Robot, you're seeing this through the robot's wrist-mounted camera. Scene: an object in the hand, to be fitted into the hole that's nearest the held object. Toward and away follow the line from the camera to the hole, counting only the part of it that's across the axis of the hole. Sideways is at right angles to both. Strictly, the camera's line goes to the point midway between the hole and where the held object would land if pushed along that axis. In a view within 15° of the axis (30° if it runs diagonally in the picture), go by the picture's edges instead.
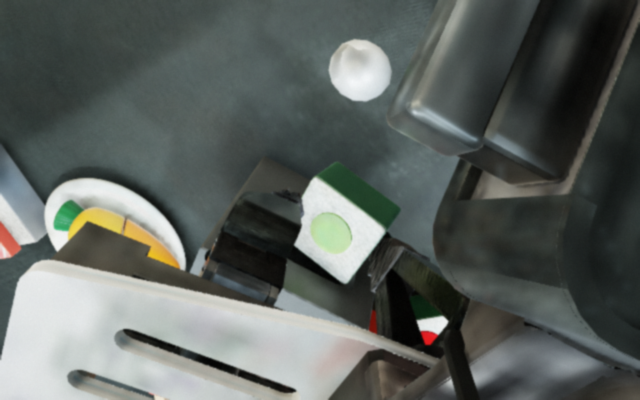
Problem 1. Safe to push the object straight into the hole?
Not yet. Twist the object 16° anticlockwise, as seen from its back end. Then push it straight in.
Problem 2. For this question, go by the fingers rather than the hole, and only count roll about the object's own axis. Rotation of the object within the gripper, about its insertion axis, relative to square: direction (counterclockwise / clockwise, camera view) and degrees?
clockwise, 23°
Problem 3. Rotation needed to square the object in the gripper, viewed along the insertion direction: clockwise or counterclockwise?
Counterclockwise
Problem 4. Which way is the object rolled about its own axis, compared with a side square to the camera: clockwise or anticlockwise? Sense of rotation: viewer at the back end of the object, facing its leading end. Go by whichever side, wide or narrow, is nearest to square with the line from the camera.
clockwise
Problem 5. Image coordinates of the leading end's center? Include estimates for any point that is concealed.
(322, 249)
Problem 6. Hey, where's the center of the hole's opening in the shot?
(318, 254)
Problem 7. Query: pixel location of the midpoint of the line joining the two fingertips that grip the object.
(337, 218)
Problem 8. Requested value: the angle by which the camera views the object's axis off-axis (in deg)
52°
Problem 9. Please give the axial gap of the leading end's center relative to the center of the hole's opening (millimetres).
3.6 mm
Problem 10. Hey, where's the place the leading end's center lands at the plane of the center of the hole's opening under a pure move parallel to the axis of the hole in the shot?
(319, 254)
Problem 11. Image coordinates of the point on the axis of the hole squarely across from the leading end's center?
(322, 249)
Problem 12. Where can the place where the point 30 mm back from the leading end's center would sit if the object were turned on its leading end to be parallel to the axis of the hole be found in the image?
(351, 204)
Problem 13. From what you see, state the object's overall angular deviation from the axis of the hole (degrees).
1°
